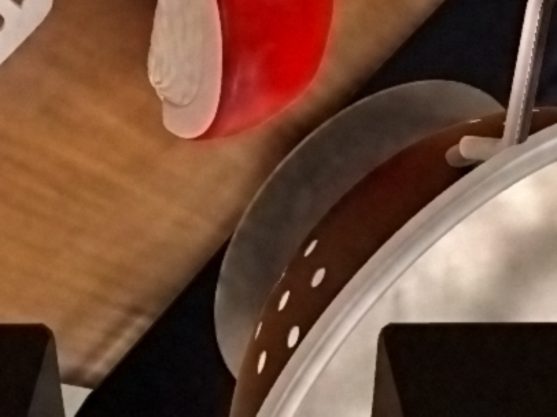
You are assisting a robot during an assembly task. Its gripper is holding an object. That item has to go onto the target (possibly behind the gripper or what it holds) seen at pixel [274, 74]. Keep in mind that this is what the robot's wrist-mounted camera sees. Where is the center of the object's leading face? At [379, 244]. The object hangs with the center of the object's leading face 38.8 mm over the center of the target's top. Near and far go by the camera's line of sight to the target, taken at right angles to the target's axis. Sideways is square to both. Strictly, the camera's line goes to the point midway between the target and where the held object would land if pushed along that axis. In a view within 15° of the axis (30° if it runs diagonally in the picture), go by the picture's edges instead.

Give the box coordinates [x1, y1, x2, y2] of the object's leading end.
[212, 78, 523, 404]

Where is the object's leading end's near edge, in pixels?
[292, 144]

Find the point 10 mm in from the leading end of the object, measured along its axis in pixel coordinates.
[416, 288]

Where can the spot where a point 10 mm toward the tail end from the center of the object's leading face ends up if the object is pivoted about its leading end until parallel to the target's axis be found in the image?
[420, 295]

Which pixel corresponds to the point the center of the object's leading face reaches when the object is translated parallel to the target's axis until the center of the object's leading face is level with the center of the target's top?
[249, 85]

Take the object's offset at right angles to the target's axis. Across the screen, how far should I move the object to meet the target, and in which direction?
5.0 mm to the right

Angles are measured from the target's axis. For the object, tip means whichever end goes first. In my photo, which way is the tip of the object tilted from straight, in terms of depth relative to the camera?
Away from the camera

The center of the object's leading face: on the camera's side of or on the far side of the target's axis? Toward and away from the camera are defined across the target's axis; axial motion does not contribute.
camera's side
